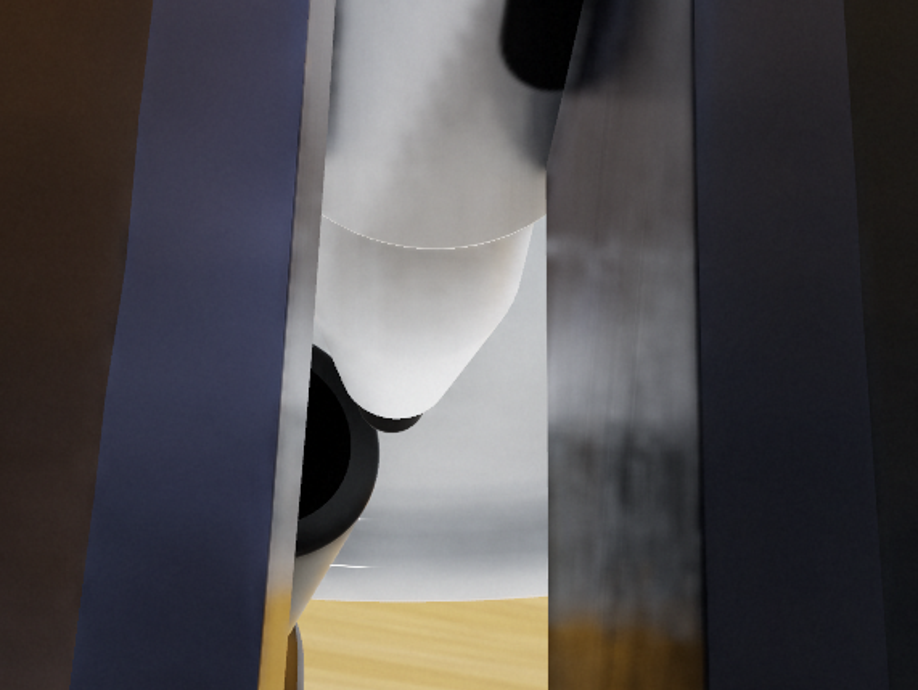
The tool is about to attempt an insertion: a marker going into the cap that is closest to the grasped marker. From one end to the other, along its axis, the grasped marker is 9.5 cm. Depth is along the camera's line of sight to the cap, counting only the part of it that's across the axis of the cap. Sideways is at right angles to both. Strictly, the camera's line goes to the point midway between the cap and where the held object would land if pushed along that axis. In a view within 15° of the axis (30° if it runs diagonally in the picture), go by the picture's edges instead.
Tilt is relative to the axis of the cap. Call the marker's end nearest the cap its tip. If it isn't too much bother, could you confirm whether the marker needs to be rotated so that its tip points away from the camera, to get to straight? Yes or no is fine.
No
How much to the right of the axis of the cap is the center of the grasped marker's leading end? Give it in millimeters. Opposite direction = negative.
4
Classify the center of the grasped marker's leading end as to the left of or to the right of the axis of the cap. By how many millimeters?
Right, 4 mm
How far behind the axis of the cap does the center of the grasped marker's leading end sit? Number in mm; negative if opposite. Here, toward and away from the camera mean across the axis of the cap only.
0
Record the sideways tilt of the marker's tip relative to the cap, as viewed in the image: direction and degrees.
Right, 10.0°
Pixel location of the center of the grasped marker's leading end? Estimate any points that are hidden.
(389, 421)
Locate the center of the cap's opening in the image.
(254, 434)
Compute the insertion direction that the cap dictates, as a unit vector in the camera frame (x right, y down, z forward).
[-0.27, 0.57, 0.77]
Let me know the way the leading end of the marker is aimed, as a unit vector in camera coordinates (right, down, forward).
[-0.06, 0.54, 0.84]
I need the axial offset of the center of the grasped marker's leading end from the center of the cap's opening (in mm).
6 mm
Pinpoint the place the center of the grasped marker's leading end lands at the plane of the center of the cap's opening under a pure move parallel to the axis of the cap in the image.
(347, 493)
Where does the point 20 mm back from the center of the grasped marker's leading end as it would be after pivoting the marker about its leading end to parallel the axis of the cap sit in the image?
(576, 98)
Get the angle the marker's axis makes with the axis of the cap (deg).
13.1°
